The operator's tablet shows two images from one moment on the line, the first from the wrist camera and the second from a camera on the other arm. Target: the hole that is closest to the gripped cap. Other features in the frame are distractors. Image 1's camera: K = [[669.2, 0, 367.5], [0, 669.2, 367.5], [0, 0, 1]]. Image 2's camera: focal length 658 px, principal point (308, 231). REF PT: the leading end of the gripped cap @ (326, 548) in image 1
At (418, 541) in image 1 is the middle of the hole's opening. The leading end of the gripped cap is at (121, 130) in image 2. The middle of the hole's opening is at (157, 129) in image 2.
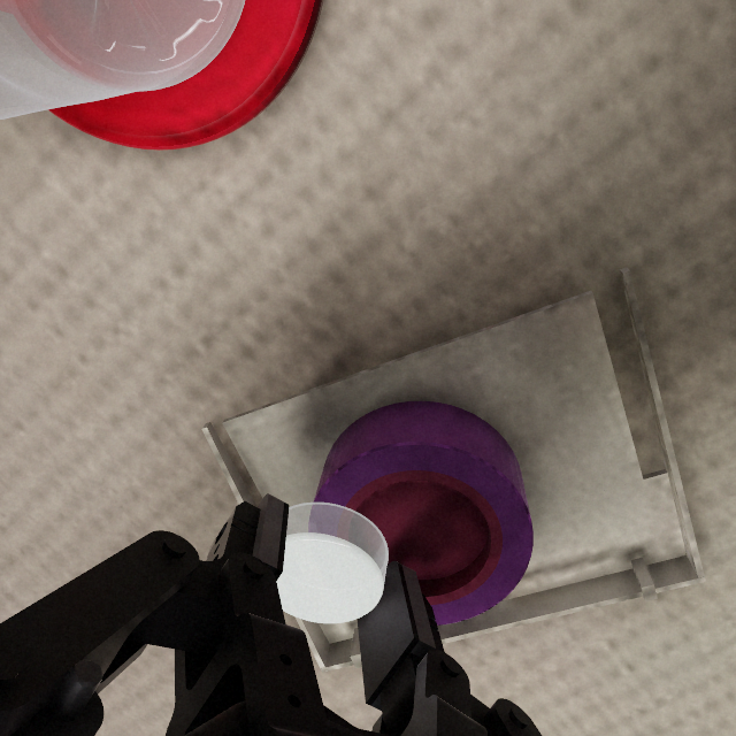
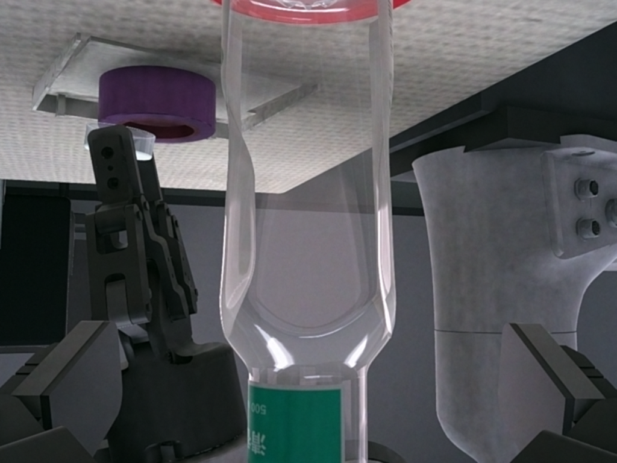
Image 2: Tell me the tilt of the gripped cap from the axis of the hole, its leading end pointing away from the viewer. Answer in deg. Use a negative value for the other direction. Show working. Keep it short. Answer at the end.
If it were straight, the gripped cap would be seen about 76° from end-on
It's seen about 82° from end-on
Its tail end leans 82 - 76 = 6° away from the viewer, so its leading end points toward the viewer
=> -6

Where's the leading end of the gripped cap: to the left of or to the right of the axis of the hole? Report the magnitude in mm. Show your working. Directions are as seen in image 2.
Leading end at (121, 130), hole at (157, 129)
Gap along the axis ≈ 6.6 mm
Pushed straight in, it lands at (121, 119)
Its miss has a component of 36.1 px to the left
Scale that way ≈ 1.79 px/mm
Offset = 36.1 / 1.79 = 20.2 mm
=> 20.2 mm left

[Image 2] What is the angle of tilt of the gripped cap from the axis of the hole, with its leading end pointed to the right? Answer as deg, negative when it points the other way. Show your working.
Leading end at (121, 130)
10 mm back along its center line: (118, 148)
If it were straight, that would be at (121, 148)
The difference has a component of 2.3 px to the left
At about 1.87 px/mm, that's 2.3 / 1.87 = 1.2 mm
Its tail end leans asin(1.2 / 10) = 7° that way, so its leading end points to the right
=> +7

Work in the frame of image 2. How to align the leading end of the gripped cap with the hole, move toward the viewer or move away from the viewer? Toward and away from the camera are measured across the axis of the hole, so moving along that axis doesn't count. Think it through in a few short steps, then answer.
Image 2: leading end at (121, 130), hole at (157, 129)
Image 1: leading end at (326, 548), hole at (418, 541)
Let g be the gap along the axis, d the offset away from image 2's camera, and s the offset to the right in image 2
s ≈ -20.1 mm
In image 2 it looks 1.6 mm out along the axis: 0.97 g + 0.25 d + 0.01 s = 1.6
In image 1 it looks -27.4 mm across the axis (right is positive): 0.67 d + 0.74 s = -27.4
Solving: g = 6.7 mm, d = -18.7 mm
=> away
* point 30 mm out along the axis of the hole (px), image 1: (415, 613)
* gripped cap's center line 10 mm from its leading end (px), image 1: (320, 575)
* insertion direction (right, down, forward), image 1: [0.10, -0.39, 0.91]
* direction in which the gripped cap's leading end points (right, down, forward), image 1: [0.12, -0.53, 0.84]
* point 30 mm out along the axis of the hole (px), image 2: (156, 179)
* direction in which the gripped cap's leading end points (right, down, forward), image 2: [0.14, -0.99, 0.04]
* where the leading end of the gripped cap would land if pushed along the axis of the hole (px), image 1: (329, 534)
